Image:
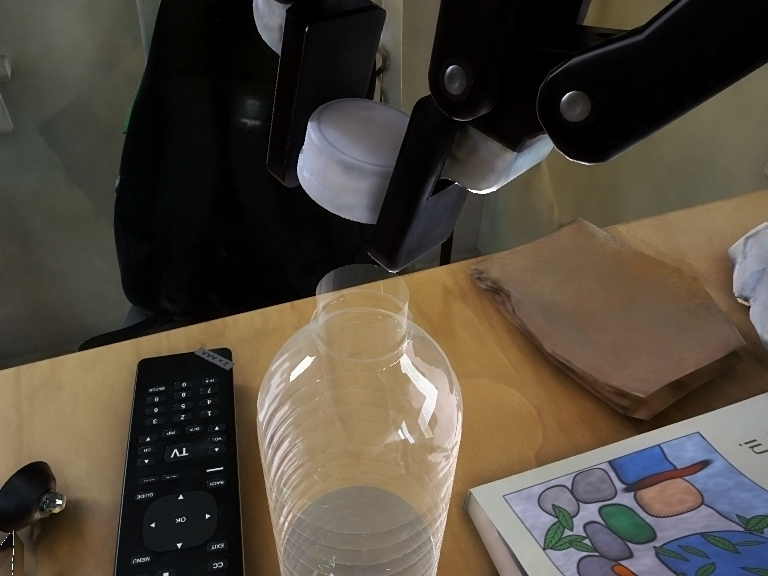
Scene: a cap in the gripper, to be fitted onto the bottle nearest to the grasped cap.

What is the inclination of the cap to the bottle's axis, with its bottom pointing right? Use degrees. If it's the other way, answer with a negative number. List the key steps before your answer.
Bottom at (363, 180)
10 mm back along its center line: (373, 141)
If it were straight, that would be at (363, 137)
The difference has a component of 10.5 px right
At about 4.93 px/mm, that's 10.5 / 4.93 = 2.1 mm
Its top leans asin(2.1 / 10) = 12° that way, so its bottom points left
=> -12

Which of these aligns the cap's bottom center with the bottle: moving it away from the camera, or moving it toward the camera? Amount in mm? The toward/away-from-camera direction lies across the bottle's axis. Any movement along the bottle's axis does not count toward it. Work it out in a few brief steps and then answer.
Bottom at (363, 180), bottle at (362, 320)
Gap along the axis ≈ 44.2 mm
Pushed straight on, it lands at (361, 329)
Its miss has a component of 9.0 px toward the camera
Scale that way ≈ 2.64 px/mm
Offset = 9.0 / 2.64 = 3.4 mm
=> Away, 3.4 mm

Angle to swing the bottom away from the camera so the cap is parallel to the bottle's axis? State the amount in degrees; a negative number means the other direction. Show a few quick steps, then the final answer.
Bottom at (363, 180)
10 mm back along its center line: (373, 141)
If it were straight, that would be at (363, 137)
The difference has a component of 2.2 px toward the camera
At about 2.28 px/mm, that's 2.2 / 2.28 = 1.0 mm
Its top leans asin(1.0 / 10) = 6° that way, so its bottom points away from the camera
=> -6
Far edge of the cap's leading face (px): (364, 144)
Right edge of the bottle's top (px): (414, 320)
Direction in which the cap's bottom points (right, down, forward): [-0.24, 0.68, 0.70]
